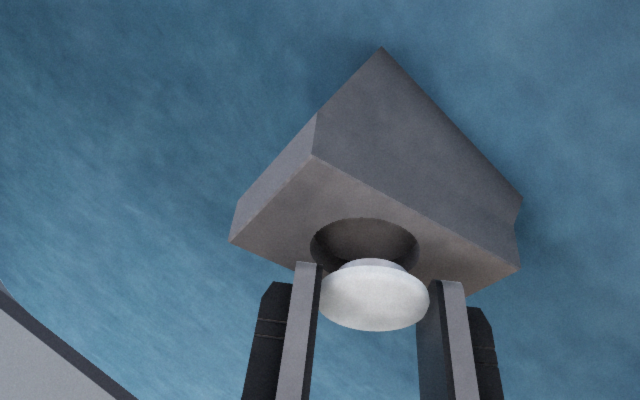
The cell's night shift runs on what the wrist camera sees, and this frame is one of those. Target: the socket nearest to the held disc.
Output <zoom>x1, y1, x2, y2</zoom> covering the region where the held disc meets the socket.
<zoom>280, 90, 510, 320</zoom>
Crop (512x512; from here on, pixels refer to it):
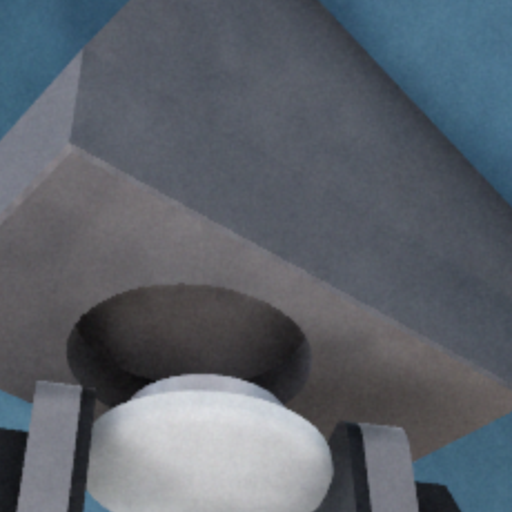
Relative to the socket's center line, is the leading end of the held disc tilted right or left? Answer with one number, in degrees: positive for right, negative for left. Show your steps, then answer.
Leading end at (206, 419)
10 mm back along its center line: (203, 495)
If it were straight, that would be at (203, 494)
The difference has a component of 0.4 px right
At about 8.86 px/mm, that's 0.4 / 8.86 = 0.0 mm
Its back end leans asin(0.0 / 10) = 0° that way
Final answer: 0
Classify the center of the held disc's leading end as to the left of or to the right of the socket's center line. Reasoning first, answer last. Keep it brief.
Leading end at (206, 419), socket at (187, 361)
Gap along the axis ≈ 9.7 mm
Pushed straight in, it lands at (208, 352)
Its miss has a component of 20.0 px right
Scale that way ≈ 8.02 px/mm
Offset = 20.0 / 8.02 = 2.5 mm
Final answer: Right
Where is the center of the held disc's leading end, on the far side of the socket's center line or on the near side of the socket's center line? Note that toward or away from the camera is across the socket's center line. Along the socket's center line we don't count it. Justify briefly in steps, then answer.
Leading end at (206, 419), socket at (187, 361)
Gap along the axis ≈ 9.7 mm
Pushed straight in, it lands at (208, 352)
Its miss has a component of 9.5 px to the near side
Scale that way ≈ 4.66 px/mm
Offset = 9.5 / 4.66 = 2.0 mm
Final answer: Near side
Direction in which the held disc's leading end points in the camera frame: [0.09, -0.77, 0.63]
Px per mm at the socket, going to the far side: 4.6
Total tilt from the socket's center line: 1°
